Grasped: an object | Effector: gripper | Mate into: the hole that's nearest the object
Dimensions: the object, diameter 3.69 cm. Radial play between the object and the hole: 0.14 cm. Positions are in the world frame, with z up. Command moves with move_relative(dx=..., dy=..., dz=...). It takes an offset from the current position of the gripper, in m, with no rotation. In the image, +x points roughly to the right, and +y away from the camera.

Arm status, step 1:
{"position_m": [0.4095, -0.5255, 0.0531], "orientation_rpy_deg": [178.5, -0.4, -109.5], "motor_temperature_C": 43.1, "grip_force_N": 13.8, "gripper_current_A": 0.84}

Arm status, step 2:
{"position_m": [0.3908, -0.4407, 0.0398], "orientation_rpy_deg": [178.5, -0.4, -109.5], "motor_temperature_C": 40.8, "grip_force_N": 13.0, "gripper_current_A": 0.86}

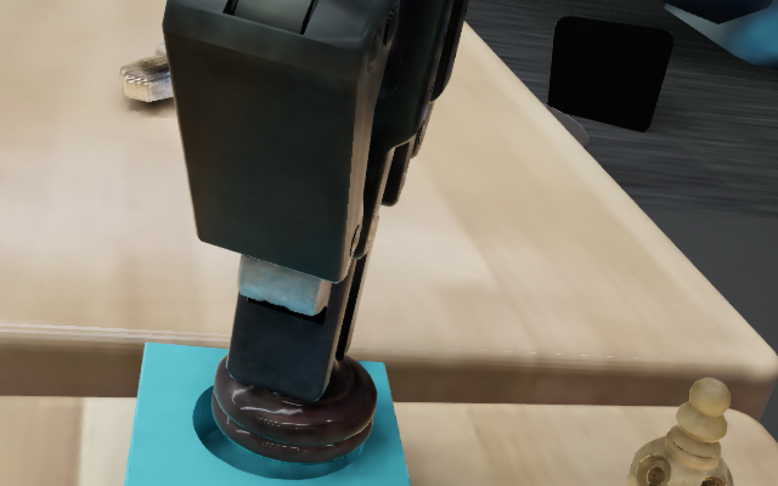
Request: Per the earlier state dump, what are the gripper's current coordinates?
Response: [0.3908, -0.4407, 0.0398]
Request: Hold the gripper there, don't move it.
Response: move_relative(dx=0.0000, dy=0.0000, dz=0.0000)
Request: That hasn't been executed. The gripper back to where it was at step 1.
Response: move_relative(dx=0.0187, dy=-0.0848, dz=0.0133)
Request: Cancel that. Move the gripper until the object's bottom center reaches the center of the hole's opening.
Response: move_relative(dx=-0.0023, dy=0.0008, dz=-0.0024)
